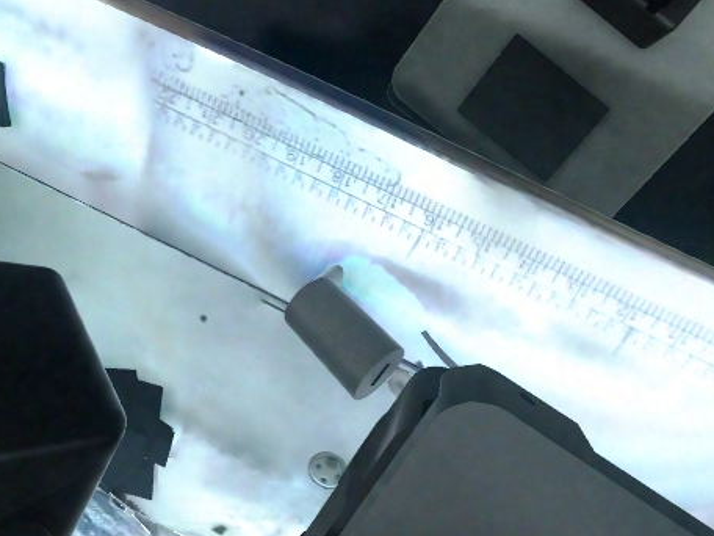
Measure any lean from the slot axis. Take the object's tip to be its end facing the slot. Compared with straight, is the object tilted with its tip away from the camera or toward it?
It's tilted with its tip away from the camera.
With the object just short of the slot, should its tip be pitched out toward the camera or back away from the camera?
Out toward the camera
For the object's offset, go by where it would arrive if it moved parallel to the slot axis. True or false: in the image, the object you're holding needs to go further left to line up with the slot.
True
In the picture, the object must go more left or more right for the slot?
More left
